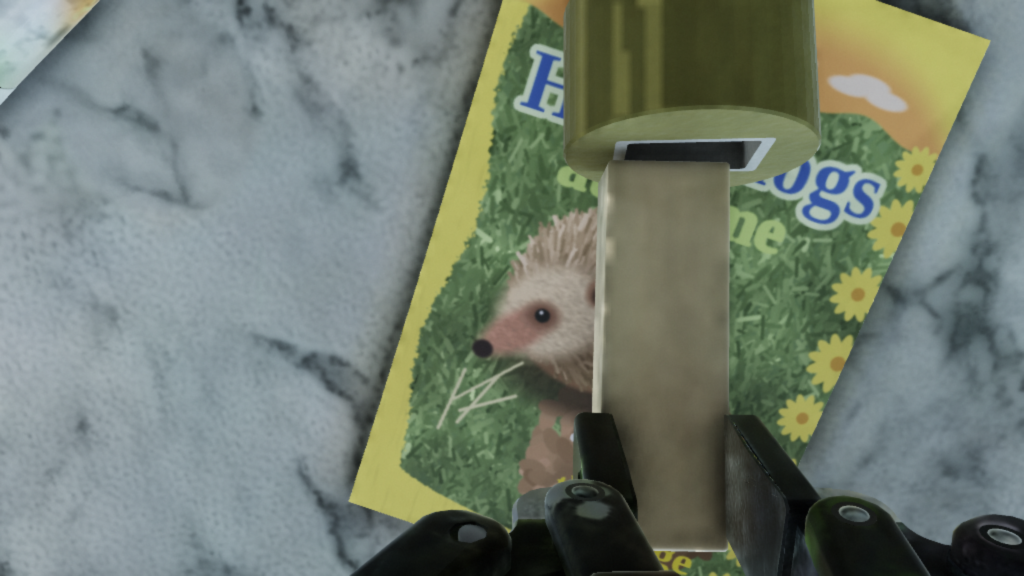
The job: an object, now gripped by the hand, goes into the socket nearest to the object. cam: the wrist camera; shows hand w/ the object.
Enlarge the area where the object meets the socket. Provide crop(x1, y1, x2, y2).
crop(350, 6, 920, 576)
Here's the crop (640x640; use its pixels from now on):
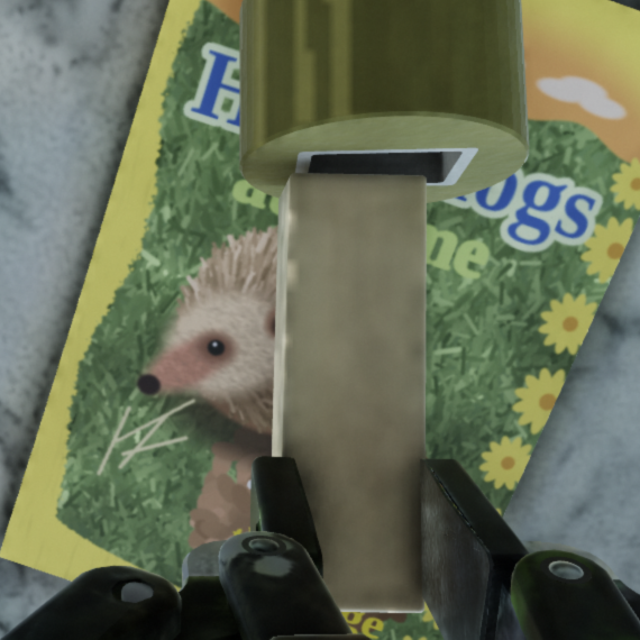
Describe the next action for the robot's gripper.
Turn the object 6 degrees anticlockwise, as seen from its rear end. Move the object 5.7 mm to the right and 2.0 mm toward the viewer. Then push it straight in.
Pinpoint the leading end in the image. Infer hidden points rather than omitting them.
(349, 185)
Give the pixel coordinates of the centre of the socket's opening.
(380, 168)
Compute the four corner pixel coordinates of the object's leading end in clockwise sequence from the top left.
(290, 170), (427, 174), (403, 200), (278, 196)
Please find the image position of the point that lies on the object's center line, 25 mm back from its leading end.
(351, 317)
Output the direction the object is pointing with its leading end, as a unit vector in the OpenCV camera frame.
[0.02, -0.99, 0.17]
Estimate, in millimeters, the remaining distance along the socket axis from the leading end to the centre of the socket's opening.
2.4 mm
